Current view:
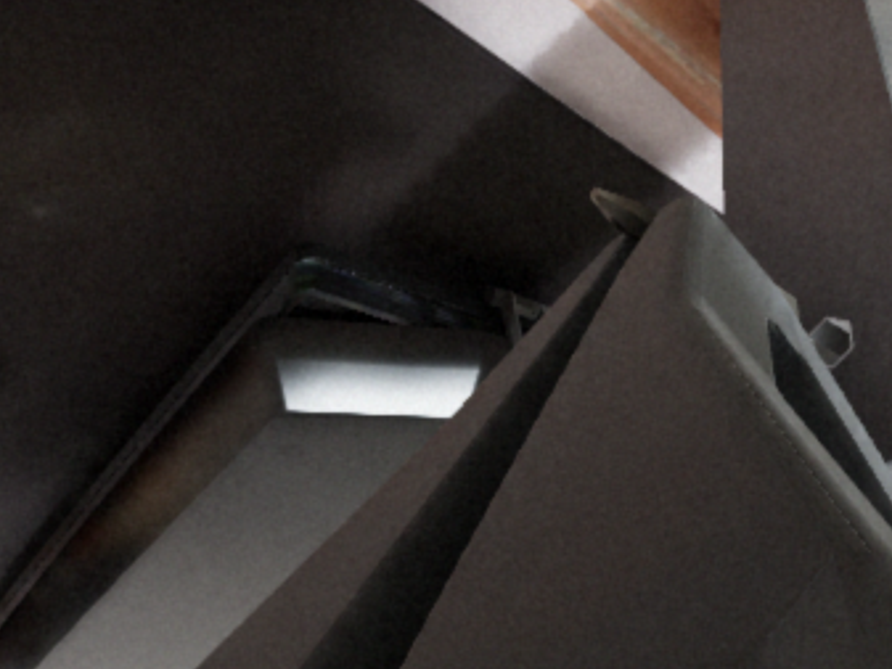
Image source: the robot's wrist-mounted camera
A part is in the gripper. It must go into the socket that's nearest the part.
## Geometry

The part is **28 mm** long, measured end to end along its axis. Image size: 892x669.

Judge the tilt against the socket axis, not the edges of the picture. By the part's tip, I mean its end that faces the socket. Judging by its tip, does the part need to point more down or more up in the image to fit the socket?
up
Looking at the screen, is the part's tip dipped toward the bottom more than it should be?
Yes
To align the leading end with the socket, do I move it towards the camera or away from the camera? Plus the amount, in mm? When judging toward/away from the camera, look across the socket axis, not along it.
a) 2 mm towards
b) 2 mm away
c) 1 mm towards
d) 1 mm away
a
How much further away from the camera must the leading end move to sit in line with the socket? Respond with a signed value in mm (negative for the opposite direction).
-2
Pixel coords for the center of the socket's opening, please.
[829, 342]
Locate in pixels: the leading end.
[780, 315]
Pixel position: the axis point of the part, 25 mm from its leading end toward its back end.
[617, 208]
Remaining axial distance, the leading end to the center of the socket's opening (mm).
6 mm
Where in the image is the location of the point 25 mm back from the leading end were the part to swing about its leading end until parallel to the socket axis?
[613, 215]
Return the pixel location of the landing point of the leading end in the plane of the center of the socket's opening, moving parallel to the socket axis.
[811, 333]
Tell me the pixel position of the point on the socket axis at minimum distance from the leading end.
[798, 324]
